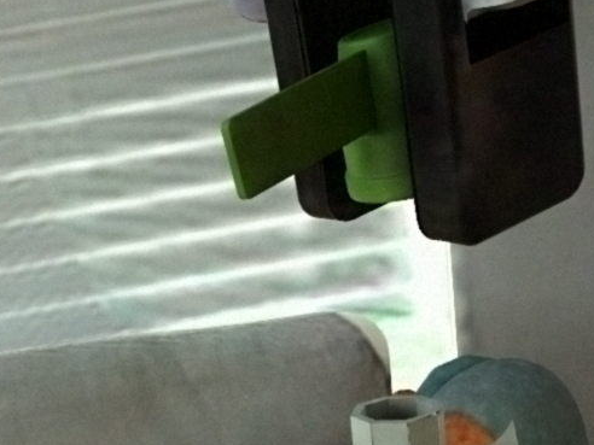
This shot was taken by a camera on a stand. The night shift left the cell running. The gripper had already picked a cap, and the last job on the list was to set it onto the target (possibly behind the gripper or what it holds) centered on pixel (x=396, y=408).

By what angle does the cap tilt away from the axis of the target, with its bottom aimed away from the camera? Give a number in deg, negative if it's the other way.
6
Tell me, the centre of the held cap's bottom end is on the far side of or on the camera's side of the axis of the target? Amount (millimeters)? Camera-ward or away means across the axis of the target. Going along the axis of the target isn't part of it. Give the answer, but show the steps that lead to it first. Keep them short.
Bottom at x=421, y=179, target at x=396, y=408
Gap along the axis ≈ 31.5 mm
Pushed straight on, it lands at x=438, y=410
Its miss has a component of 4.6 px towards the camera
Scale that way ≈ 2.35 px/mm
Offset = 4.6 / 2.35 = 2.0 mm
=> camera's side, 2.0 mm
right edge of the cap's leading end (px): x=497, y=160
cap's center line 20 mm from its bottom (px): x=388, y=24
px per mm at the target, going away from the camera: 2.3
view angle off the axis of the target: 71°
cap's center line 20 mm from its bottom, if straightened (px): x=410, y=18
